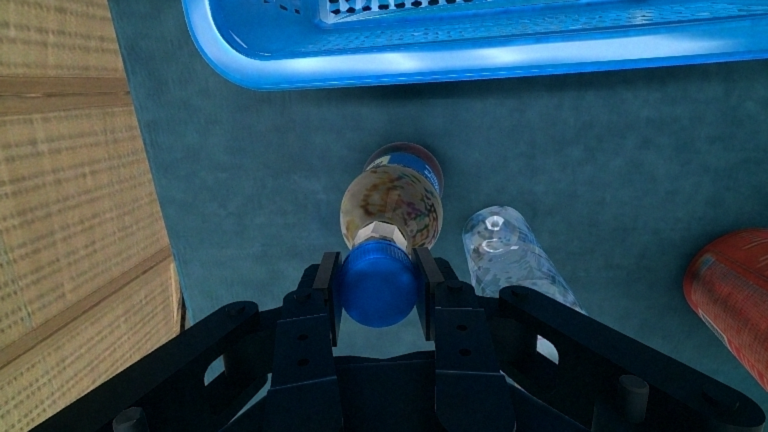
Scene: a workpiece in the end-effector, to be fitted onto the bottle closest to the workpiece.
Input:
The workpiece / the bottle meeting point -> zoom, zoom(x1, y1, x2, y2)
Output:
zoom(310, 190, 440, 320)
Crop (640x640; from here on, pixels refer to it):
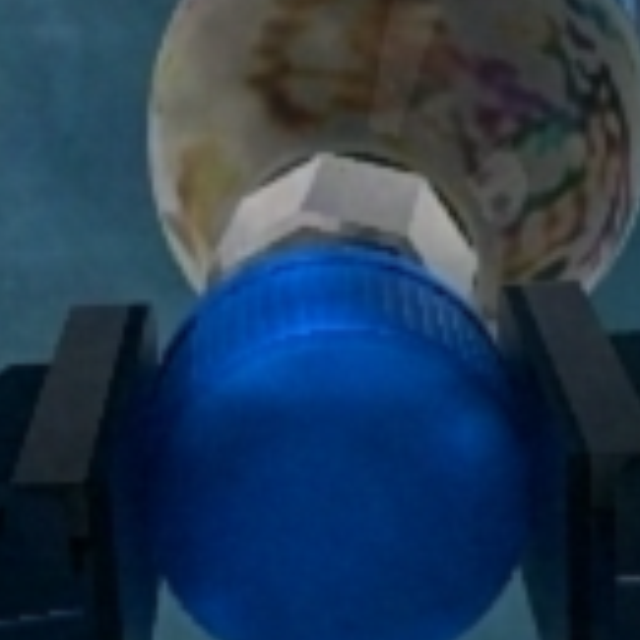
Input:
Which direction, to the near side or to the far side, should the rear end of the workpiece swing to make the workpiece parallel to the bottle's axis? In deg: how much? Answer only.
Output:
far side, 8 degrees
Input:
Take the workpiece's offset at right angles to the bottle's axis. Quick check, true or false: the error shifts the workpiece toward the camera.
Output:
False
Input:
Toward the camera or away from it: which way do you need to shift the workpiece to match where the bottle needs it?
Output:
Toward
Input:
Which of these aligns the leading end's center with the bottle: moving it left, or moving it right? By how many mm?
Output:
left, 2.6 mm
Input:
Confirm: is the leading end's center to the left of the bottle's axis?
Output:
no
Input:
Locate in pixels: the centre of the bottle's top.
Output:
(326, 338)
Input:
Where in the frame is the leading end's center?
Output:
(331, 417)
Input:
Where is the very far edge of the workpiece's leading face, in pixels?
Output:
(284, 577)
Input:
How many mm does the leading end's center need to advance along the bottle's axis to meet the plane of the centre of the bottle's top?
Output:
11.2 mm
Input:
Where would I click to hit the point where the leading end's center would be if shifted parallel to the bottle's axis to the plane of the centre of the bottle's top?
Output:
(350, 357)
